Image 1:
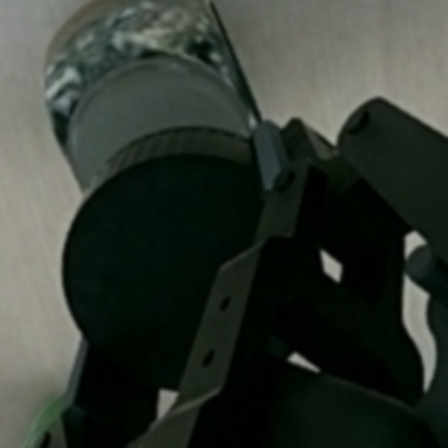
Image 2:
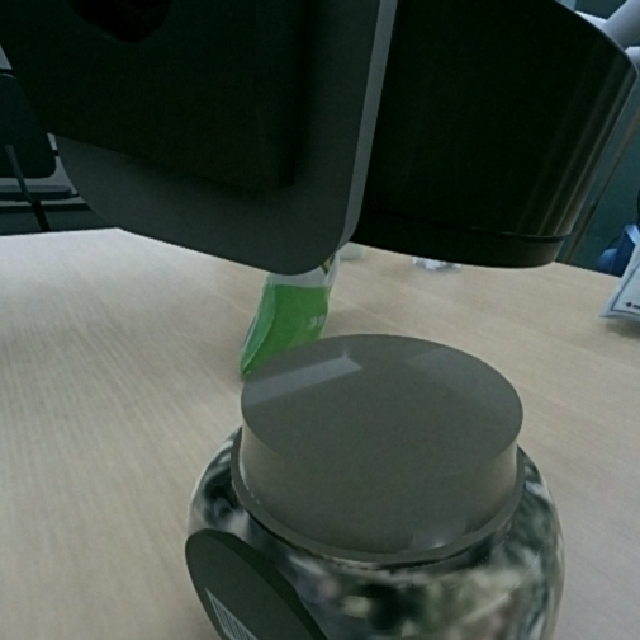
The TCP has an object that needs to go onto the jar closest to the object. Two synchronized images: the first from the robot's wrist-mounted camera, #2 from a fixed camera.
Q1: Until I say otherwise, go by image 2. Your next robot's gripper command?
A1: Swing the object's tail end 11.5° left and 2.7° farther from the camera, pivoting on its leading end. Move the object 6.4 mm right. Then slide it straight on.
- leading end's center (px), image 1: (195,238)
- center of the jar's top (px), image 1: (162,165)
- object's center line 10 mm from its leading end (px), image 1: (193,258)
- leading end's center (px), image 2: (352,188)
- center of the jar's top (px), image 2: (382,387)
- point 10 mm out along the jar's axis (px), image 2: (385,341)
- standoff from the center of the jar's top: 35.5 mm
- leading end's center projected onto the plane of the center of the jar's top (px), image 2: (350,389)
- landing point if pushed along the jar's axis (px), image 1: (181,170)
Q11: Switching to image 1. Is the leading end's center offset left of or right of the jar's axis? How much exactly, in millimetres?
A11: 5.8 mm right
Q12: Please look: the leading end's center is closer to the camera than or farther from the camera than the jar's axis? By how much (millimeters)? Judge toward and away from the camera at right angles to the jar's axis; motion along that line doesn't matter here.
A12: 3.0 mm farther
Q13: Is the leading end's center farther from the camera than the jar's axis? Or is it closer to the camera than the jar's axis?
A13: farther
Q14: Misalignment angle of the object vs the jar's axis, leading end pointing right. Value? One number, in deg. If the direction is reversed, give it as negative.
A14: 7.6
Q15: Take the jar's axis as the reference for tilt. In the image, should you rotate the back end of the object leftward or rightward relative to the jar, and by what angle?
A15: Rightward, 7.6°
